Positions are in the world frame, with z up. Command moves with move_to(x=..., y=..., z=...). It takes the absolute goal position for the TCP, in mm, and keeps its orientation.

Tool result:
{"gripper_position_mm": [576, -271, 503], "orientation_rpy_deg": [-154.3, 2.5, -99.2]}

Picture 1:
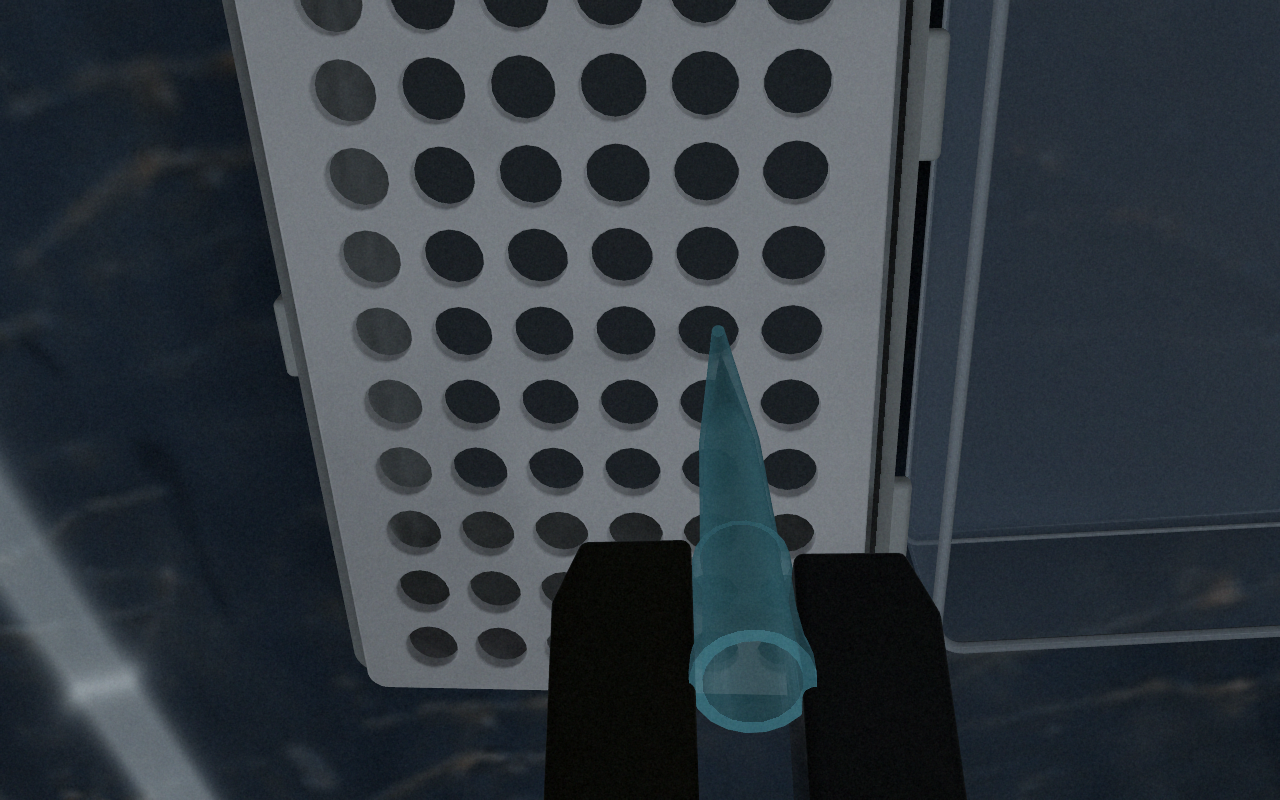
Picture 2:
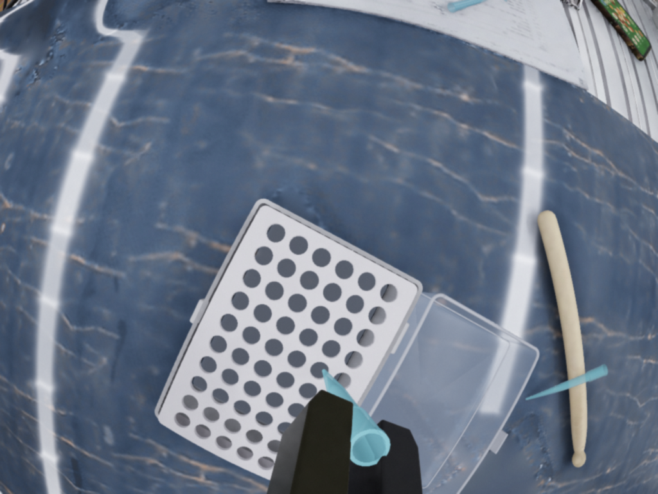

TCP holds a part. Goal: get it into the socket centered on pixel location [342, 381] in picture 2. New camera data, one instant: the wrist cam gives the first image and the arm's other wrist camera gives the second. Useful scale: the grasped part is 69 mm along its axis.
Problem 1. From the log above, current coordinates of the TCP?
[576, -271, 503]
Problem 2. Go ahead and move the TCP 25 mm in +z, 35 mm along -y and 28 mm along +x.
move_to(x=604, y=-306, z=528)
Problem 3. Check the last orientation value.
[-154.3, 2.5, -99.2]
